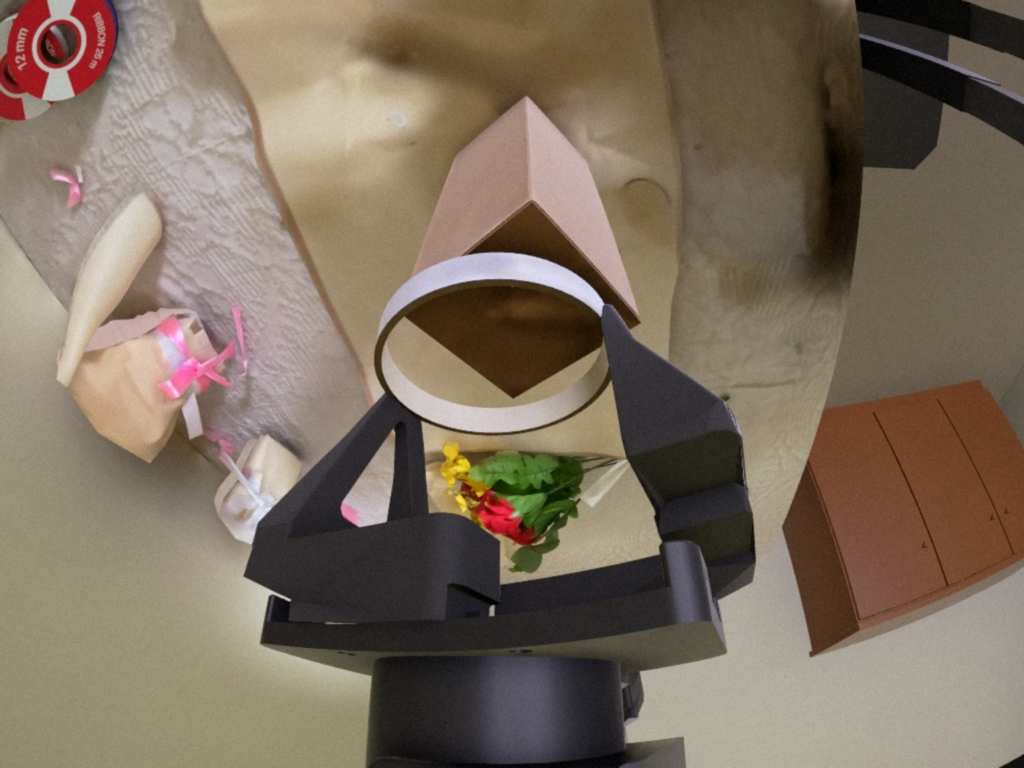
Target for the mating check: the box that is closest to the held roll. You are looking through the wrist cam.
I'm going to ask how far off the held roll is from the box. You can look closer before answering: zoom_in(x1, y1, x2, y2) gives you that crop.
zoom_in(200, 20, 740, 560)
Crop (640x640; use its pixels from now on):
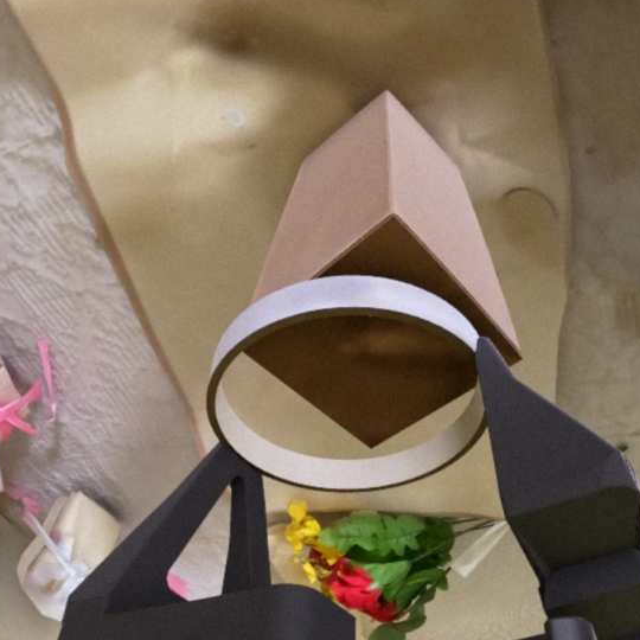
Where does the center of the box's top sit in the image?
(380, 351)
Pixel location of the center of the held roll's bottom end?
(349, 387)
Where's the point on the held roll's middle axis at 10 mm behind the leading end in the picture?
(350, 413)
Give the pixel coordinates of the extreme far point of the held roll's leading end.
(348, 464)
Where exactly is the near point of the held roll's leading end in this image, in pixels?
(351, 275)
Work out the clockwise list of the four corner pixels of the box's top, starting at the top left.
(234, 346), (394, 214), (524, 359), (371, 450)
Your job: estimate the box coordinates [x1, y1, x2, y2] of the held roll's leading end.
[212, 276, 486, 463]
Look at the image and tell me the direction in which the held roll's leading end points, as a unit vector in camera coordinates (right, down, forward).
[-0.04, -0.80, 0.60]
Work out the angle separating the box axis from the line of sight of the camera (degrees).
38 degrees
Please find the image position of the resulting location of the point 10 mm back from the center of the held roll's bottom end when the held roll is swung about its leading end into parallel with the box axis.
(348, 411)
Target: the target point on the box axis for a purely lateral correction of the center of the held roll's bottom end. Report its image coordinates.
(380, 370)
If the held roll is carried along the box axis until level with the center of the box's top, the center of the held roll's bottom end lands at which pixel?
(351, 367)
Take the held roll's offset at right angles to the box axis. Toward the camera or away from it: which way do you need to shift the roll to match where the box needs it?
Toward
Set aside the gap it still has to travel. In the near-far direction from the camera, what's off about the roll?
It's too far from the camera.
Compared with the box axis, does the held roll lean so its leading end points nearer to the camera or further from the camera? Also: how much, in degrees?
nearer, 6 degrees
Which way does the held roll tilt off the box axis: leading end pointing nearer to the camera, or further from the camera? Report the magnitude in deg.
nearer, 6 degrees
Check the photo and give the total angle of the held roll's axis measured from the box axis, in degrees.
7 degrees
